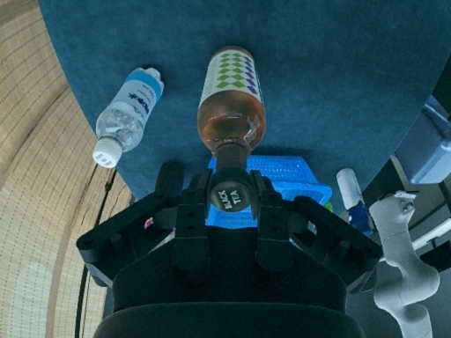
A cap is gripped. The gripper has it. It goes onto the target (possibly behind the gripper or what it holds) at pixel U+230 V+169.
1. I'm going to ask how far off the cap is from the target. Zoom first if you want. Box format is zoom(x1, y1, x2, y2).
zoom(180, 120, 280, 220)
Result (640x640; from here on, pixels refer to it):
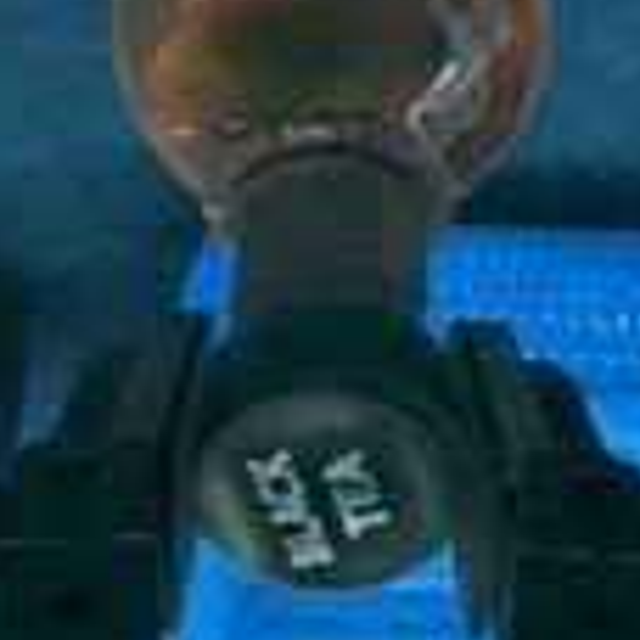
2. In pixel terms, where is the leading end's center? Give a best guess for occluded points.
[329, 408]
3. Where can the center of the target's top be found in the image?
[326, 316]
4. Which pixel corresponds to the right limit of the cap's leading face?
[462, 410]
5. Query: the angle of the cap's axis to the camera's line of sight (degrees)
36 deg
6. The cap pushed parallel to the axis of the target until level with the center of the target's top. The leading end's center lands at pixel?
[331, 317]
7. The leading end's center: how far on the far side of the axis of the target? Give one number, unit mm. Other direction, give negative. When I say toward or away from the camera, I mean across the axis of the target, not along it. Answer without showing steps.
0
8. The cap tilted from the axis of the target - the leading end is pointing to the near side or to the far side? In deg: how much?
Far side, 21 deg
